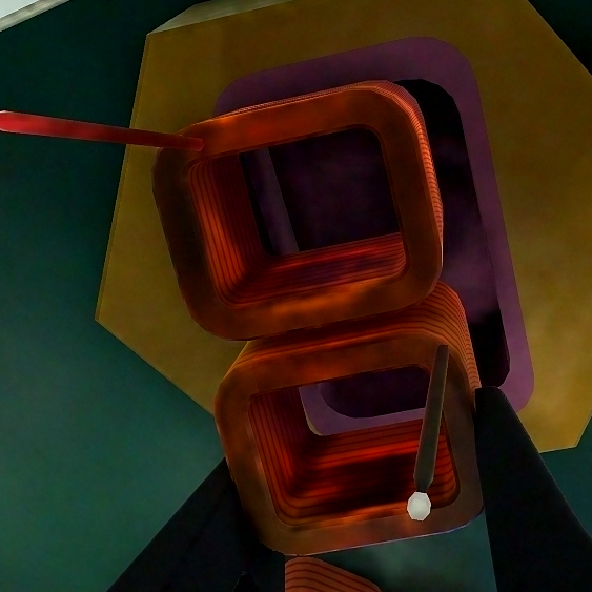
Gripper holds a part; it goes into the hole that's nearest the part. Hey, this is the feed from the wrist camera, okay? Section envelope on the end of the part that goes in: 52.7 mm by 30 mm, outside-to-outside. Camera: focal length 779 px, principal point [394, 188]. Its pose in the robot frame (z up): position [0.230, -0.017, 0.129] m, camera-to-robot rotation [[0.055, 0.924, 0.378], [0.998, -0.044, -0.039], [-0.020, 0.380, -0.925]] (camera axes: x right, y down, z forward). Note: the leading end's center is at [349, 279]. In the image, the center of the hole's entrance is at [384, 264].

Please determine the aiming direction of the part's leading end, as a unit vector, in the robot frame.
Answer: [0.20, 0.04, -0.98]

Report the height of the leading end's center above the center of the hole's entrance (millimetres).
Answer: 7.4 mm

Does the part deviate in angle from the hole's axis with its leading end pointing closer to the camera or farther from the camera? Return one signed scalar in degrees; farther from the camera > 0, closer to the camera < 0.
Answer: +11

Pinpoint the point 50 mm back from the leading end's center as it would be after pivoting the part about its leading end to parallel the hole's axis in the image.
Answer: [303, 580]

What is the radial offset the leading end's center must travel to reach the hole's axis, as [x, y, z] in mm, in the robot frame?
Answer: [1.8, 4.5, 0.0]

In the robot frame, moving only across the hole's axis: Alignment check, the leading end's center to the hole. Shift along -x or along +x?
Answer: +x

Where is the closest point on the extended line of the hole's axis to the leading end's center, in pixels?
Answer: [382, 289]

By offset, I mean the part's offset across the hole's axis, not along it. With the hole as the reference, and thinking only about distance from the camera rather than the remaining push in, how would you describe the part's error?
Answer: Closer to the camera than the target

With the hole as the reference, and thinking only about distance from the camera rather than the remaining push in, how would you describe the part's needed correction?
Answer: Further from the camera

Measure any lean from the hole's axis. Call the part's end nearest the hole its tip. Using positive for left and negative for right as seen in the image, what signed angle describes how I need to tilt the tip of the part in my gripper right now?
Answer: 4°

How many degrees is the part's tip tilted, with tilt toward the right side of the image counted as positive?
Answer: 4°

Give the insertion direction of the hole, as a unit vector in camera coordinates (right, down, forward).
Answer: [0.02, -0.38, 0.92]

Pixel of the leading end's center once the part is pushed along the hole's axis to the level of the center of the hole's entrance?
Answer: [352, 254]

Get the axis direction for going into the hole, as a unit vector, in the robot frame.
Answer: [0.00, 0.00, -1.00]

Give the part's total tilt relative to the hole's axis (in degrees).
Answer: 12 deg
